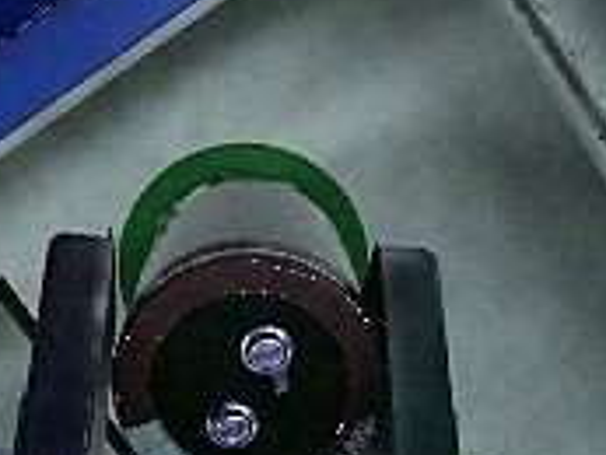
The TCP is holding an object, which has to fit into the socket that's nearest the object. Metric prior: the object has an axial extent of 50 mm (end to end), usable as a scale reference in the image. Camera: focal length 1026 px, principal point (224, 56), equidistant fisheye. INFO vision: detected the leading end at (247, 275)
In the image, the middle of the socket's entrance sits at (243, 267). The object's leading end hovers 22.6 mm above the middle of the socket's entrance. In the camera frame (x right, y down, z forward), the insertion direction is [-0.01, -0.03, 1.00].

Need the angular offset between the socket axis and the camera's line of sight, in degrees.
13°
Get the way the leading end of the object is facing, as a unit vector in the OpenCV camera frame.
[0.02, -0.06, 1.00]
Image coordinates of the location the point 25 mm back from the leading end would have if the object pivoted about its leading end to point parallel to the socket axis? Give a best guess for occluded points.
(253, 321)
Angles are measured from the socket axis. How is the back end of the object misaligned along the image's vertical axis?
Tilted down
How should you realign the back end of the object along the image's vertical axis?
Tilt it up
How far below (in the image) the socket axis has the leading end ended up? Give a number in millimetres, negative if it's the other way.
-4.0
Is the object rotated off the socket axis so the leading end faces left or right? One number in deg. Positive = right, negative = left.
1
